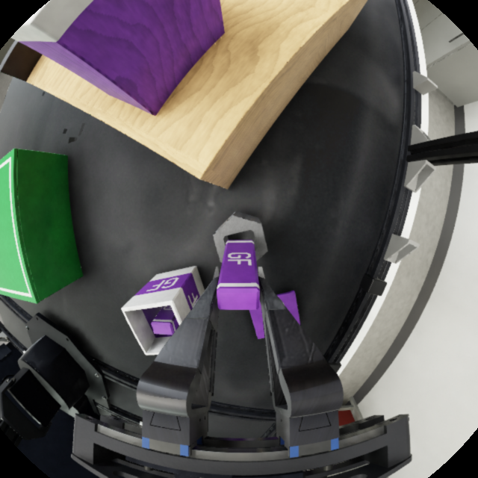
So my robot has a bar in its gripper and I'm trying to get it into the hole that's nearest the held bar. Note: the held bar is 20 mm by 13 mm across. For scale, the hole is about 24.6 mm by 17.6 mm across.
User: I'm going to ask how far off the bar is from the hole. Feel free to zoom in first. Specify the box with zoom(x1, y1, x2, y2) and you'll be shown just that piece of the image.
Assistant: zoom(190, 230, 290, 330)
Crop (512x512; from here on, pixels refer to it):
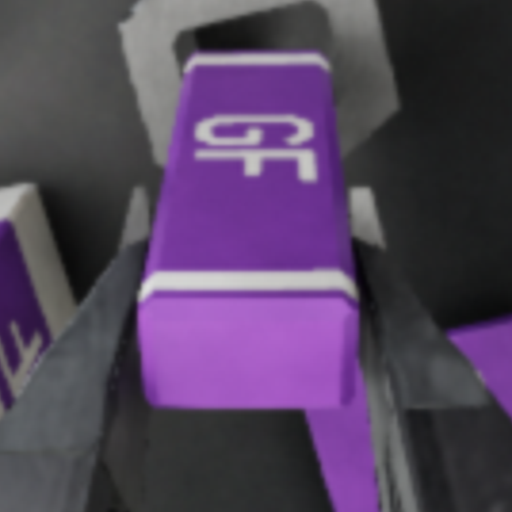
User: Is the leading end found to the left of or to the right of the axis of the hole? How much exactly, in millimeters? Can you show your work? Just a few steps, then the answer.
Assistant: Leading end at (258, 89), hole at (259, 68)
Gap along the axis ≈ 12.5 mm
Pushed straight in, it lands at (260, 70)
Its miss has a component of 0.7 px right
Scale that way ≈ 6.43 px/mm
Offset = 0.7 / 6.43 = 0.1 mm
Final answer: 0.1 mm right
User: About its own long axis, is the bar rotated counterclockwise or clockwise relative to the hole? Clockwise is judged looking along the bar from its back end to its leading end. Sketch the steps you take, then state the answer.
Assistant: Across its leading end, its midline runs from (189, 90) to (327, 89)
Matched to the hole, that would run from (191, 104) to (325, 74)
So it's rolled about 13° clockwise
Final answer: Clockwise
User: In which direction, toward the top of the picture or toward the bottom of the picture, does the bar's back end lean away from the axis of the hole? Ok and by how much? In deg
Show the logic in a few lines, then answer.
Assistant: Leading end at (258, 89)
50 mm back along its center line: (251, 282)
If it were straight, that would be at (245, 211)
The difference has a component of 72.9 px toward the bottom of the picture
At about 9.12 px/mm, that's 72.9 / 9.12 = 8.0 mm
Its back end leans asin(8.0 / 50) = 9° that way, so its leading end points toward the top of the picture
Final answer: 9° down
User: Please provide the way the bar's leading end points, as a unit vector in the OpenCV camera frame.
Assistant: [0.02, -0.36, 0.93]
